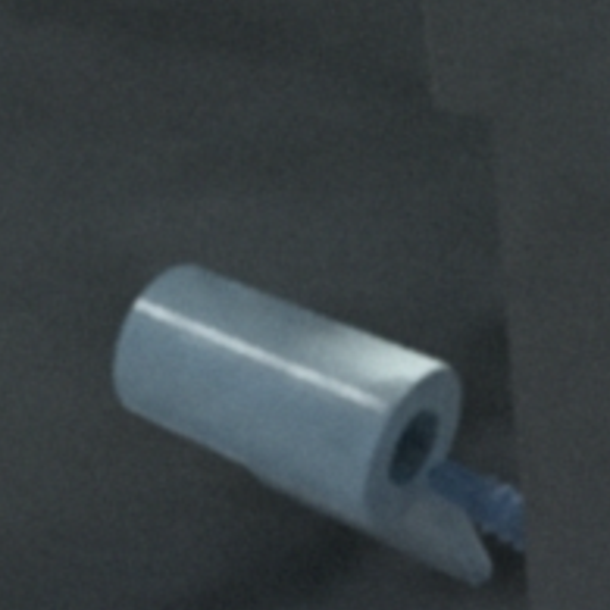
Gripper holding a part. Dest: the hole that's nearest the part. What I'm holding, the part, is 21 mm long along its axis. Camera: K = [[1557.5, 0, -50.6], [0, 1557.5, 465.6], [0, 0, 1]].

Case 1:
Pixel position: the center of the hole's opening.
[413, 447]
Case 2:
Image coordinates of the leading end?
[424, 467]
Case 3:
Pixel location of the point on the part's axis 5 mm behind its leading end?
[474, 495]
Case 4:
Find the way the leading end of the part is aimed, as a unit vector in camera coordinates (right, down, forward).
[-0.73, -0.48, 0.49]
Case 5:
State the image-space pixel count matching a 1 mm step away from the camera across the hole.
4.6
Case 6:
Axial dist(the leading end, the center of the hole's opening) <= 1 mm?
yes
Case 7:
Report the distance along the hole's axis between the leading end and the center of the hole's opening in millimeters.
0 mm
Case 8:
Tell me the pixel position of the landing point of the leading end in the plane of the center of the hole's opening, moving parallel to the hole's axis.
[423, 467]
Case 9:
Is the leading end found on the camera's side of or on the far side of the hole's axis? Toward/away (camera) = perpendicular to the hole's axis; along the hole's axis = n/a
far side
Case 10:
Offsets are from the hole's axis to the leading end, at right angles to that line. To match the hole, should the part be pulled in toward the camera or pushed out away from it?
Pulled in
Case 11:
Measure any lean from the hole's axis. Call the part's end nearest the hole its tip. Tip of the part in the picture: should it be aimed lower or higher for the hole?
lower
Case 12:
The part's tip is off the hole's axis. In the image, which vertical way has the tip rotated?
Up
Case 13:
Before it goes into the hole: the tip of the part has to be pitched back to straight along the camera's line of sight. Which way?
Away from the lens
